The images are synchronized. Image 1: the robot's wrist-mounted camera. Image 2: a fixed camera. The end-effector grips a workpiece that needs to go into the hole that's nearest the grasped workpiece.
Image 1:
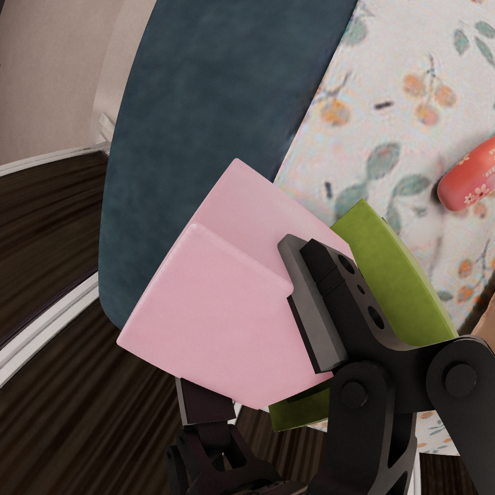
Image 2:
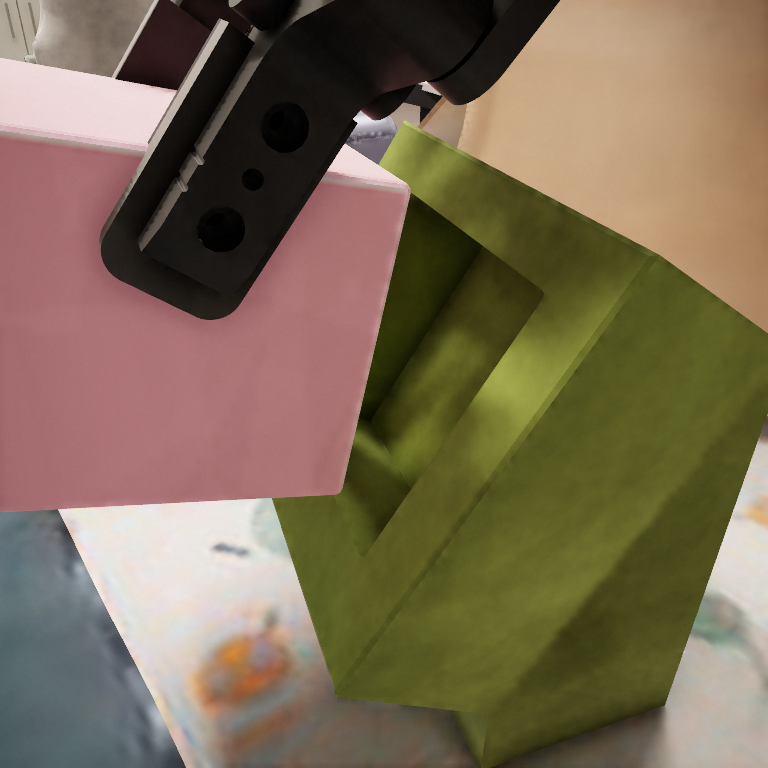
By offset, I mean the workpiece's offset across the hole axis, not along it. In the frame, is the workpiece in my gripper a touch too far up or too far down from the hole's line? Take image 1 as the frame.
down

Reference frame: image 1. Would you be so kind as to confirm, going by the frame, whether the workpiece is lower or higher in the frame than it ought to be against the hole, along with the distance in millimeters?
Lower, 1 mm

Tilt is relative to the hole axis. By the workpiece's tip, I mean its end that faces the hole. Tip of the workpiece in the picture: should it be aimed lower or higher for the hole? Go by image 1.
higher

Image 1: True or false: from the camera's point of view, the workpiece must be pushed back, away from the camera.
True

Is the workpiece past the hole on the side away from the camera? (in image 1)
No

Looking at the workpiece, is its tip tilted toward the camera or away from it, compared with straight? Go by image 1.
toward

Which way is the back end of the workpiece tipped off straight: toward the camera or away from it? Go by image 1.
The back end is tipped away from the camera.
